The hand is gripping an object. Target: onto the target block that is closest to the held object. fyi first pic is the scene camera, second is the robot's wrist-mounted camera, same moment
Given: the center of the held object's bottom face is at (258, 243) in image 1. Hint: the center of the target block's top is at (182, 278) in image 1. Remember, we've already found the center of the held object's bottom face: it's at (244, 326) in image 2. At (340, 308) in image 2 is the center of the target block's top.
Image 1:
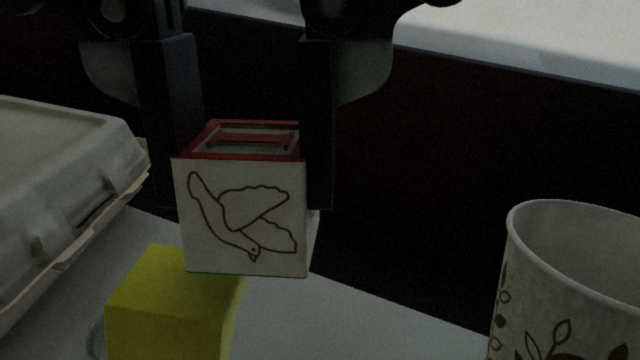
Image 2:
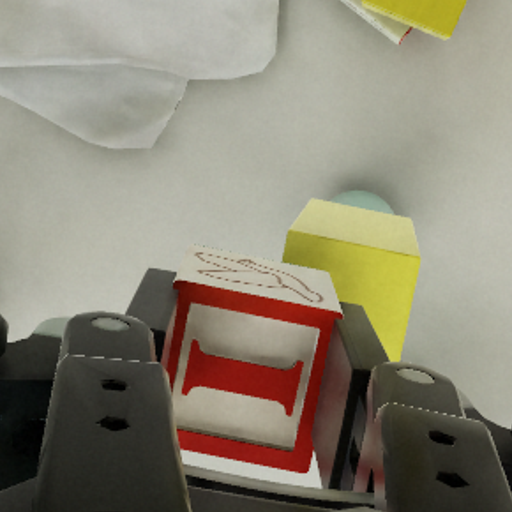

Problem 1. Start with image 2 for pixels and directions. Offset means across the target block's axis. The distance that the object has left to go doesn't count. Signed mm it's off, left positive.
18 mm
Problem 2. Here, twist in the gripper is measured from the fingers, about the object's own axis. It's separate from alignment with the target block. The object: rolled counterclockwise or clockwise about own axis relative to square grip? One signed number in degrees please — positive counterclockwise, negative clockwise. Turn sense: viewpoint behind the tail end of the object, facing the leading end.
-1
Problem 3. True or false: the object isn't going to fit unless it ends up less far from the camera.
True
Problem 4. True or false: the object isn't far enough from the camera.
False
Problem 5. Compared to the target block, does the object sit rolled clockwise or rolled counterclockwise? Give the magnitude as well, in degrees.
1° clockwise
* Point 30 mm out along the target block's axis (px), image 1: (184, 177)
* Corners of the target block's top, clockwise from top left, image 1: (150, 241), (248, 257), (222, 324), (101, 305)
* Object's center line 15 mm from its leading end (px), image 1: (255, 192)
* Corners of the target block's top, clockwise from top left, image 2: (287, 228), (422, 257), (394, 388), (262, 358)
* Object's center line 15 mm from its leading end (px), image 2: (243, 350)
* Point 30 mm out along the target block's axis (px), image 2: (334, 349)
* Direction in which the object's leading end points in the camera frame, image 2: [0.01, -0.13, 0.99]
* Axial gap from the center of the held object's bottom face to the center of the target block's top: 11 mm
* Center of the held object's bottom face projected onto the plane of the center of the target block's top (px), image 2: (252, 312)
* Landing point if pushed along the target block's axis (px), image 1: (255, 278)
